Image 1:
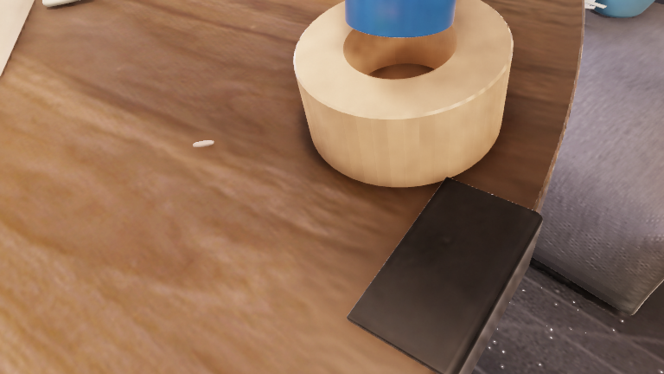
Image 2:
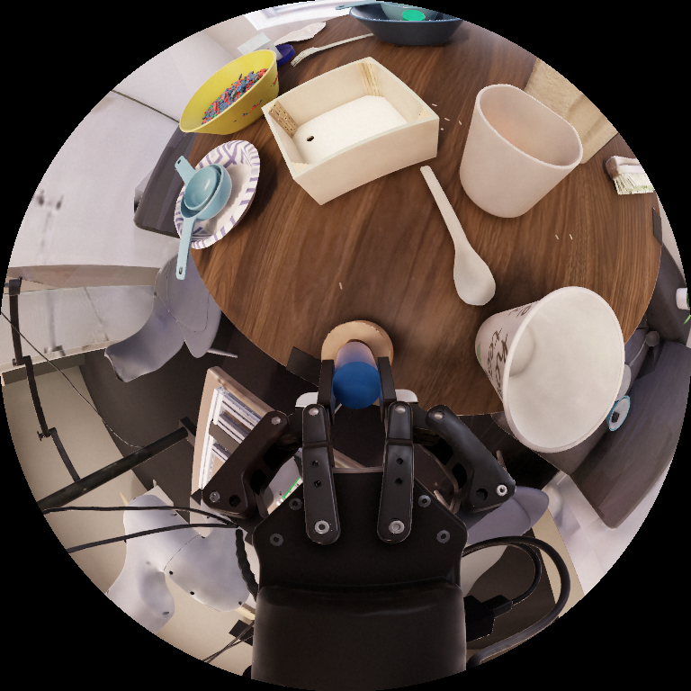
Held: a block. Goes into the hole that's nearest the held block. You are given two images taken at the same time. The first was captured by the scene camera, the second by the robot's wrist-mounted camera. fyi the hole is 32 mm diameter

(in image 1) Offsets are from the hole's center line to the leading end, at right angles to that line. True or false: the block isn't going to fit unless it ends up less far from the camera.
True

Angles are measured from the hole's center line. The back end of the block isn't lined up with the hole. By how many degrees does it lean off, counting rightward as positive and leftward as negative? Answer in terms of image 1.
+6°

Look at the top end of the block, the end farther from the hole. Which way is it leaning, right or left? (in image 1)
Right

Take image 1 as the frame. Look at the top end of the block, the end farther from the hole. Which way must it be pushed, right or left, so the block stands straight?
Left

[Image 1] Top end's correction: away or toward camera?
toward
